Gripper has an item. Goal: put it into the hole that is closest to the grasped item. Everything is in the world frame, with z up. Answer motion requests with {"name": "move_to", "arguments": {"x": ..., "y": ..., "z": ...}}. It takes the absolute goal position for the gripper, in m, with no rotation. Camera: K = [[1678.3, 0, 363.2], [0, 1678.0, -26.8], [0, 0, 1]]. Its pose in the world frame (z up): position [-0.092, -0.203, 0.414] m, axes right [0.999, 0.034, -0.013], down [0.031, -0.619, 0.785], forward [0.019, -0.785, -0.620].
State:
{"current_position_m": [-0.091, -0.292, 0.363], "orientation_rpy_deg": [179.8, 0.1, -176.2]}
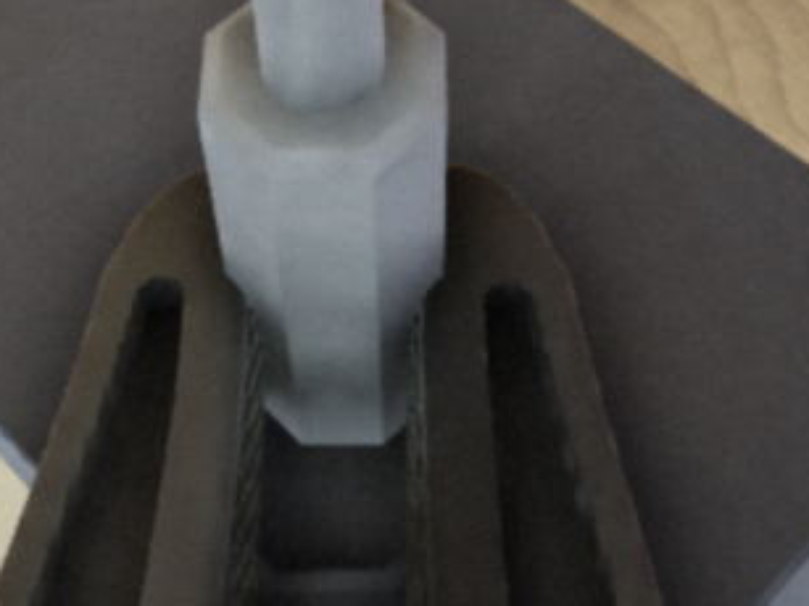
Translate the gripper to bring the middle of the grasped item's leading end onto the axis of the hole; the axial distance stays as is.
{"name": "move_to", "arguments": {"x": -0.092, "y": -0.292, "z": 0.366}}
